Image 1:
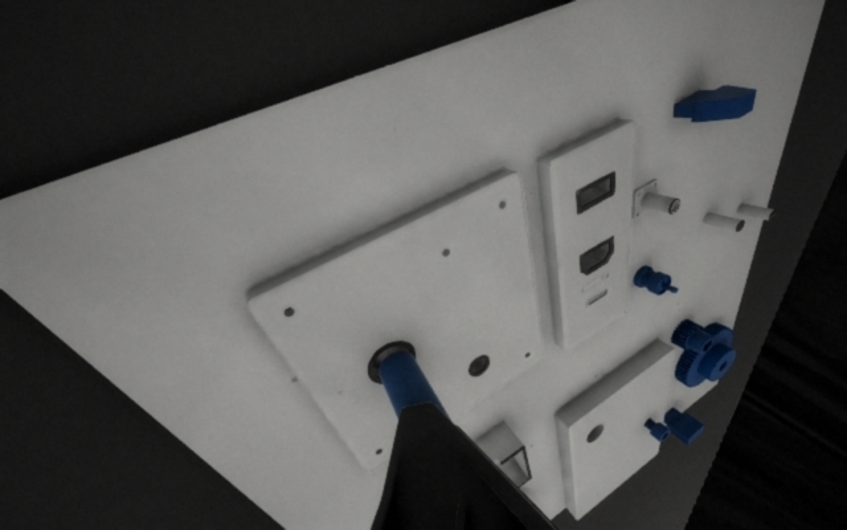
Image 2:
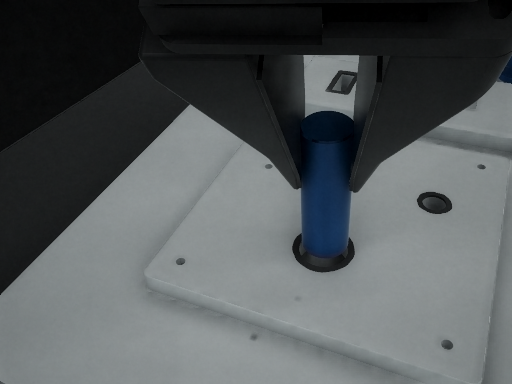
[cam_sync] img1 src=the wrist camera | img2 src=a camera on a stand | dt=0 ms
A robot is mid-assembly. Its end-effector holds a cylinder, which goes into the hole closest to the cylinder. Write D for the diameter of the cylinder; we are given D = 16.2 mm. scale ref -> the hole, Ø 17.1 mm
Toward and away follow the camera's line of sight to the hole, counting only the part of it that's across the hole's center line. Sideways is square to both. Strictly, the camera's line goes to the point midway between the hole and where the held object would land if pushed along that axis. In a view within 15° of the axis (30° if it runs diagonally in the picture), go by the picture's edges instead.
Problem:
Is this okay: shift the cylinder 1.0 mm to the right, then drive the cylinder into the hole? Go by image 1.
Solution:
Not yet. That move goes the wrong way. Tilt the cylinder's rear end 3° to the right, pivoting on its leading end. Move the cylinder 1.0 mm to the left. Then guide it straight in.
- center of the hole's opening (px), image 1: (392, 363)
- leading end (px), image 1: (396, 366)
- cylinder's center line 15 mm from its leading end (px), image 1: (409, 391)
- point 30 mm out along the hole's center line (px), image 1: (423, 415)
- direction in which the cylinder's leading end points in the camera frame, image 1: [-0.39, -0.40, 0.83]
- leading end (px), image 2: (324, 241)
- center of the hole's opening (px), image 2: (323, 248)
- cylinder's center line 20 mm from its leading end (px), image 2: (325, 200)
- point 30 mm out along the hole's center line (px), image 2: (326, 182)
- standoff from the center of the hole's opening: 2.6 mm
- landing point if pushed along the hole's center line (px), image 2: (324, 246)
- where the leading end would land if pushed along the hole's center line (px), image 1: (394, 362)
